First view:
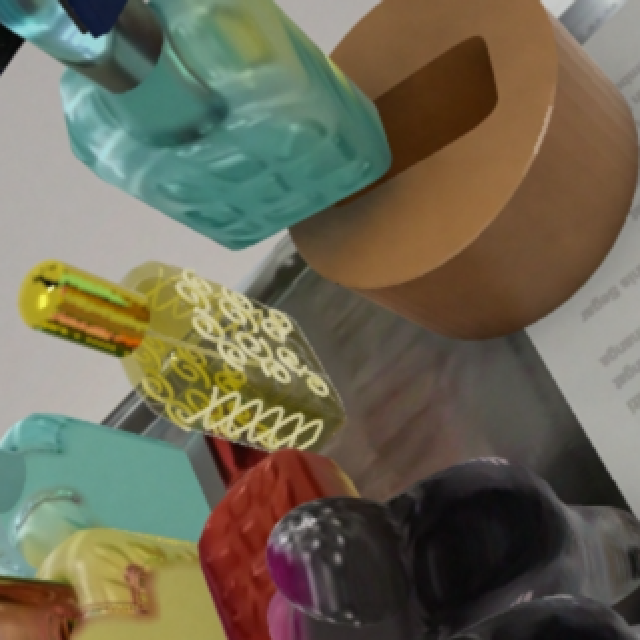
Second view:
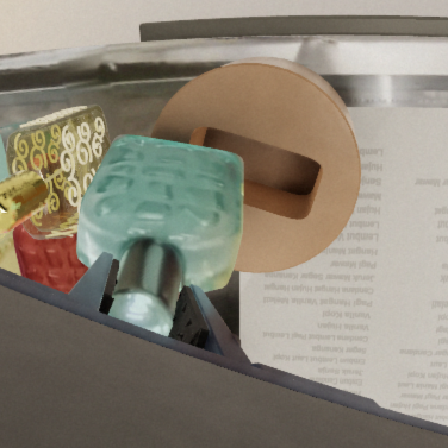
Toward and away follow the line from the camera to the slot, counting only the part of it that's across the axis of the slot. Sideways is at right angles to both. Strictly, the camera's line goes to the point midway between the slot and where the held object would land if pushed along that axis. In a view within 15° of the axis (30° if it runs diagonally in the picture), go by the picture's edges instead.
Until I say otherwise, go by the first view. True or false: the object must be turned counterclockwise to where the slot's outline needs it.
False
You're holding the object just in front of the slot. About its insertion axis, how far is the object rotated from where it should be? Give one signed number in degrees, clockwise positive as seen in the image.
-4°
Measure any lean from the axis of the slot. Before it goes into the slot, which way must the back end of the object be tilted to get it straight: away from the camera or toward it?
The back end must be tilted 13° away from the camera.
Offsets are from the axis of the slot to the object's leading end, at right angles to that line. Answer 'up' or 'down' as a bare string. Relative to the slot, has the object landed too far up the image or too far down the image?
down
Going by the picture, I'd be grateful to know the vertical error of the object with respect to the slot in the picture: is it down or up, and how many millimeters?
Down, 30.0 mm
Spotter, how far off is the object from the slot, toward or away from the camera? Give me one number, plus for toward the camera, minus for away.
-14.6 mm
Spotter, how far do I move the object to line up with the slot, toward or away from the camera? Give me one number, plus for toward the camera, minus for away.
+14.6 mm
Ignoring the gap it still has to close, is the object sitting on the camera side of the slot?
No
